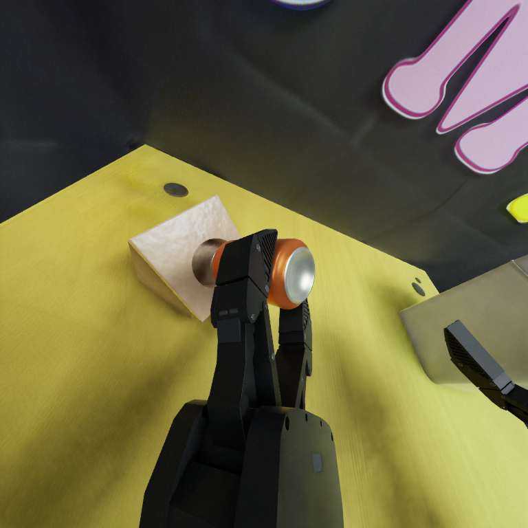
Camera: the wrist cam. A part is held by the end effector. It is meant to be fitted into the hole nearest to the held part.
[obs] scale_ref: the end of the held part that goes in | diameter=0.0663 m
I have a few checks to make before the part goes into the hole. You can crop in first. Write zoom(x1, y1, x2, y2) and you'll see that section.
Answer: zoom(170, 160, 380, 370)
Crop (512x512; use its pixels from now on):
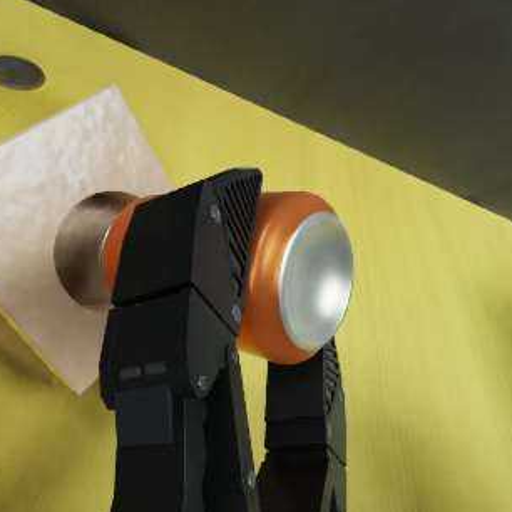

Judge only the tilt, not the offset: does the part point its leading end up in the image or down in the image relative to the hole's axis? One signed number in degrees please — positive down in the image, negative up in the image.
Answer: -1

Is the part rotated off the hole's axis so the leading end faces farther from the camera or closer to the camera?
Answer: Closer

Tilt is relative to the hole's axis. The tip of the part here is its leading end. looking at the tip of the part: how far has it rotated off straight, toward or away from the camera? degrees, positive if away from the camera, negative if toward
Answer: -7°

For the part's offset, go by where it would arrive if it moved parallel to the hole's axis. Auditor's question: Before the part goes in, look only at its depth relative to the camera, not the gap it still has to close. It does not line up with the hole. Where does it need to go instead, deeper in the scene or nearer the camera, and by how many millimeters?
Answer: Nearer the camera, 8.1 mm

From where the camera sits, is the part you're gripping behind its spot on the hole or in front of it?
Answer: Behind
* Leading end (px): (141, 254)
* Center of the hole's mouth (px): (117, 252)
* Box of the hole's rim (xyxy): [54, 190, 169, 313]
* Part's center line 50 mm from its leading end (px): (202, 264)
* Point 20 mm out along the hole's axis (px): (133, 254)
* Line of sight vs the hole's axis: 25°
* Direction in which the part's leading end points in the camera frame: [-0.72, -0.08, 0.68]
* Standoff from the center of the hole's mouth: 14.5 mm
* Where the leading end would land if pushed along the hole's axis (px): (129, 253)
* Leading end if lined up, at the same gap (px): (128, 254)
